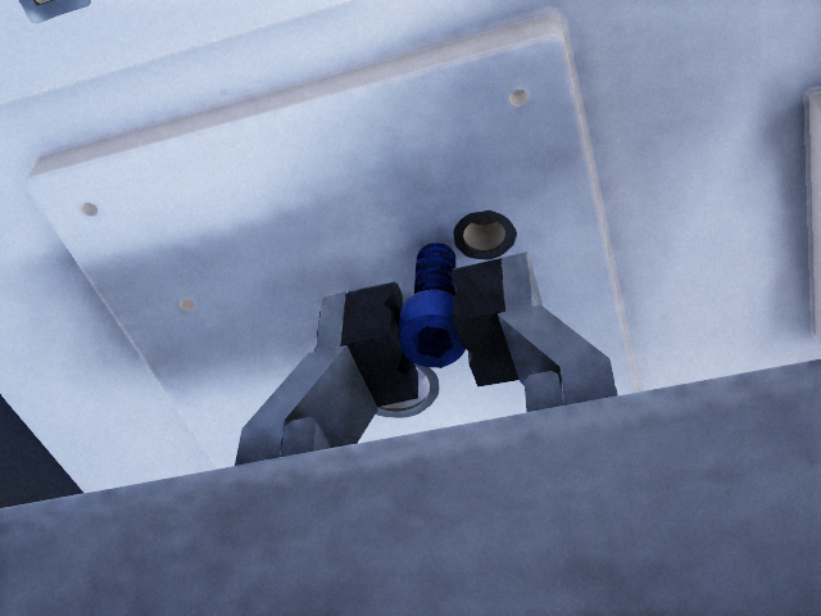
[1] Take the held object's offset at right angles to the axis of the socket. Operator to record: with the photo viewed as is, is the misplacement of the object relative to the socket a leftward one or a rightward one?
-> Leftward
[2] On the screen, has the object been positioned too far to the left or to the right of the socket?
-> It has been positioned too far to the left.
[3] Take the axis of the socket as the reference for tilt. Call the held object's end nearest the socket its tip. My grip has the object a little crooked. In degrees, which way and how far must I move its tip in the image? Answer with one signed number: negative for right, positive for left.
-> 2.1°
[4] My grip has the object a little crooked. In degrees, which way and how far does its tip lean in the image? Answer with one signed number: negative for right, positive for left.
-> -2.1°
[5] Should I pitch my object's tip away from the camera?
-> No.
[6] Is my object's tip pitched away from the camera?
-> Yes.
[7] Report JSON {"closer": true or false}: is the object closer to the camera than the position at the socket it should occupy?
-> {"closer": false}
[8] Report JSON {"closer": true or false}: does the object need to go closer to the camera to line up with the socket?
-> {"closer": true}
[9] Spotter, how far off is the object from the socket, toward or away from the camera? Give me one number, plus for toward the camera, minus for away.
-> -3.3 mm
